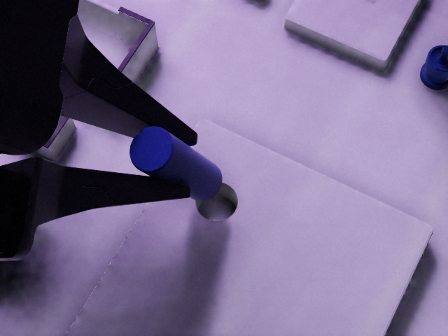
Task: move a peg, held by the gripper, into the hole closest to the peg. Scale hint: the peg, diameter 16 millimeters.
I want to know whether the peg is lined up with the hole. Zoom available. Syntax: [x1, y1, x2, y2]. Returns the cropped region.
[120, 70, 330, 280]
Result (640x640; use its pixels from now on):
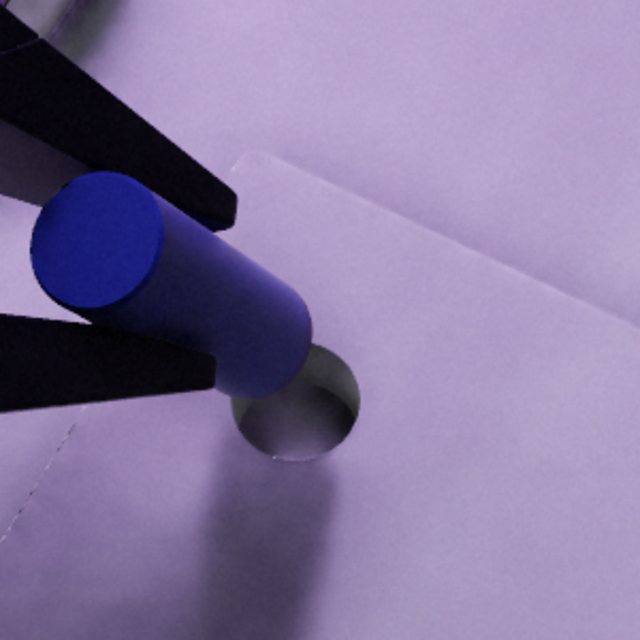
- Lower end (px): [254, 338]
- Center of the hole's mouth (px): [295, 400]
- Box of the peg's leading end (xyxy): [195, 276, 313, 400]
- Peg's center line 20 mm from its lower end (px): [194, 301]
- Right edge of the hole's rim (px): [359, 395]
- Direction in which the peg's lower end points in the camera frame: [0.33, 0.23, 0.91]
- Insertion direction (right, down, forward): [0.02, 0.43, 0.90]
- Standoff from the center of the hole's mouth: 16 mm
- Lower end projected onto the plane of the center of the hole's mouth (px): [258, 388]
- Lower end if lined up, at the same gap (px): [292, 350]
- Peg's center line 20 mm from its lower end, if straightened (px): [248, 269]

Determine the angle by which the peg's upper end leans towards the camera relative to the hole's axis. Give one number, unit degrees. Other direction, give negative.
10

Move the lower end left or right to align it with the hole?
Right

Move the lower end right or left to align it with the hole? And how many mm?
5 mm right

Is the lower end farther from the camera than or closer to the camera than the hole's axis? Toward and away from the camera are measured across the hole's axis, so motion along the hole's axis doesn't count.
Farther

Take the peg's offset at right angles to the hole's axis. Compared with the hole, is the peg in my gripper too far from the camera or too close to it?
It's too far from the camera.

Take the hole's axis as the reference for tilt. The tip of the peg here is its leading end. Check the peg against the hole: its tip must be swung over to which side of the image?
Left

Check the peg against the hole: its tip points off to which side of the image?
Right
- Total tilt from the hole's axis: 22 degrees
